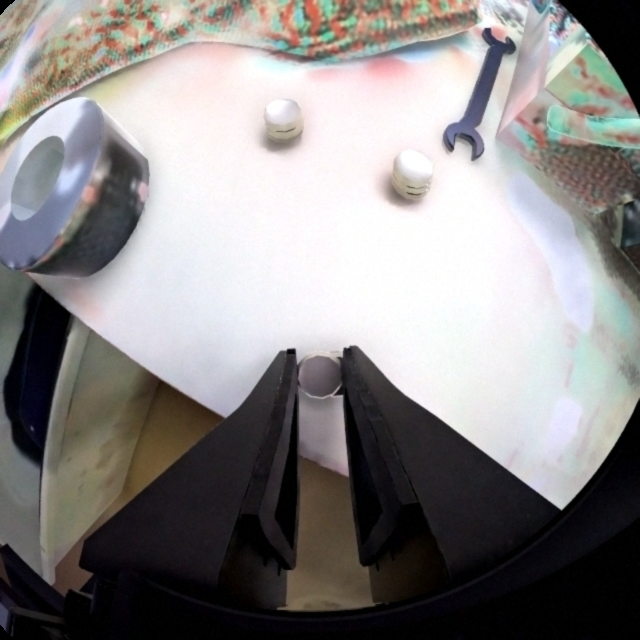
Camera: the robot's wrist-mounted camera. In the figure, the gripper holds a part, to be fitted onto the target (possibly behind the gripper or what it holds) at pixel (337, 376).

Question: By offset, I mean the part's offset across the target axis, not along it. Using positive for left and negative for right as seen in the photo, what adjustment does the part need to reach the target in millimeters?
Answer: -6.2 mm
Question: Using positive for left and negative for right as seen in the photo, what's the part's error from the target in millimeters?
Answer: +6.2 mm
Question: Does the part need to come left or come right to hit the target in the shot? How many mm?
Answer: Right, 6.2 mm
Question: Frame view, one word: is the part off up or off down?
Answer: up
